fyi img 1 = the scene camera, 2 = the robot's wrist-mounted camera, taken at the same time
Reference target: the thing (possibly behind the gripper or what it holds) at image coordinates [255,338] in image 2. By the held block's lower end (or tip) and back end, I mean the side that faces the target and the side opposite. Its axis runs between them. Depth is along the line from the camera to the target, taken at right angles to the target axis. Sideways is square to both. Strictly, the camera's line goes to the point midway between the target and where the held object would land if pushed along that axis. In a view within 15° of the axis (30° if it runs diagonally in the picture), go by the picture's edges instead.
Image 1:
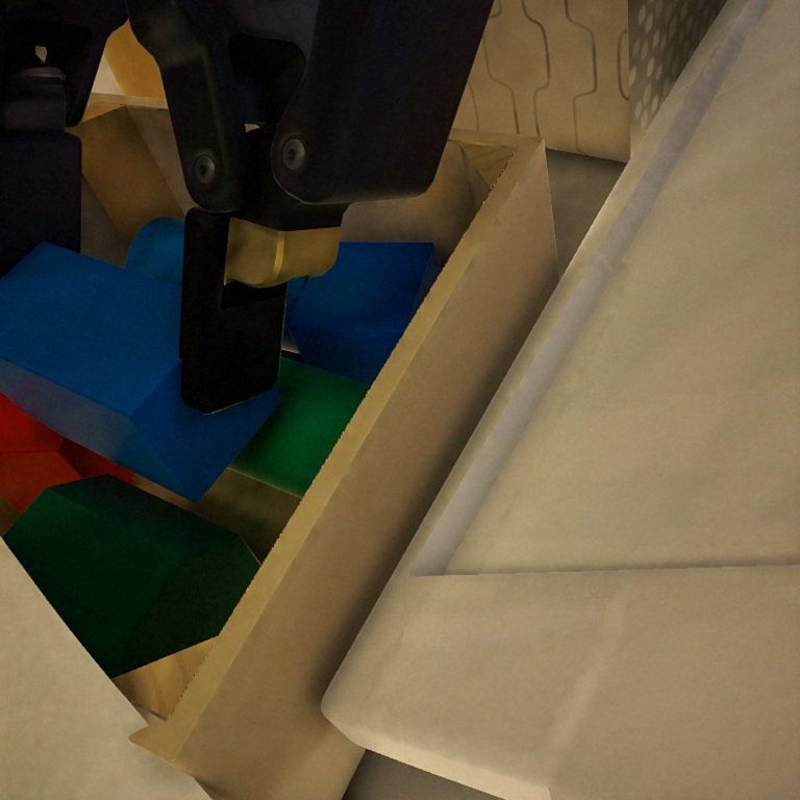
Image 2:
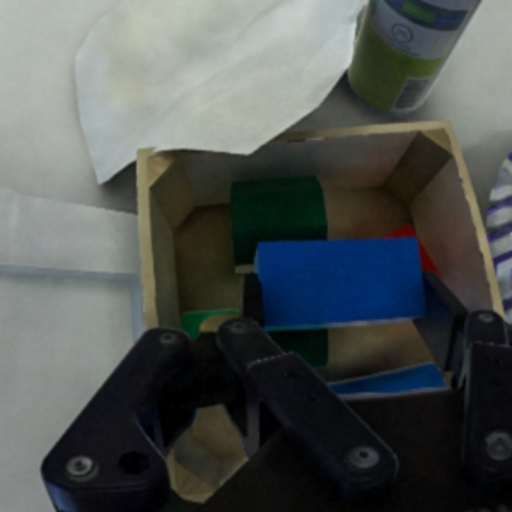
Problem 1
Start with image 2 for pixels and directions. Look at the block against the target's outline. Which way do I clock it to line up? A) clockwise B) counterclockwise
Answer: B
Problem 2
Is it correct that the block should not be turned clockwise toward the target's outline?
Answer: Yes
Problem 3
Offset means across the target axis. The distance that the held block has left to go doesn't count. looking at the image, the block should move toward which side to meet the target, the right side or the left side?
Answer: the left side
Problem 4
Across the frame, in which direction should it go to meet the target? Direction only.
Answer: left
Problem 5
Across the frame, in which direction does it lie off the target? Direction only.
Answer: right
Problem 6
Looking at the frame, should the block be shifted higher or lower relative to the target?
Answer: Lower
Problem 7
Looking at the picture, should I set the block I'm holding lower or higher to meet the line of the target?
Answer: lower
